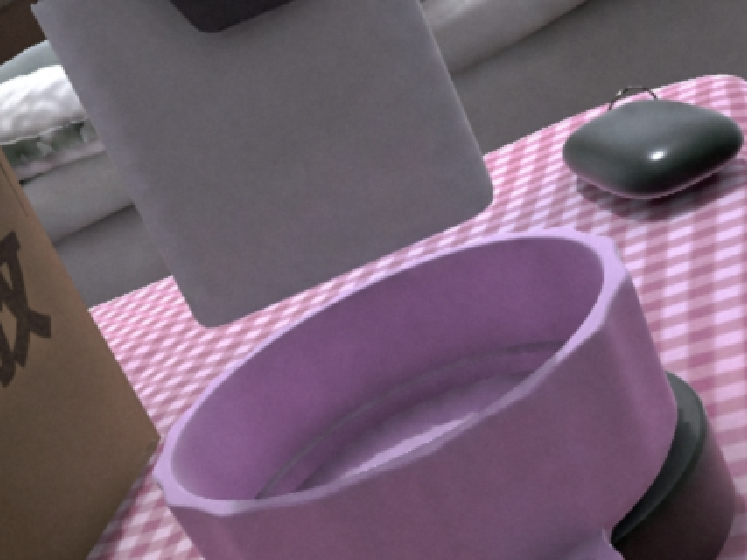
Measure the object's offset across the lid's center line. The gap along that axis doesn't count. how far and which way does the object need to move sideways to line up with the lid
3.0 mm left
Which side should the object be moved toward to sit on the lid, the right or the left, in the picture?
left
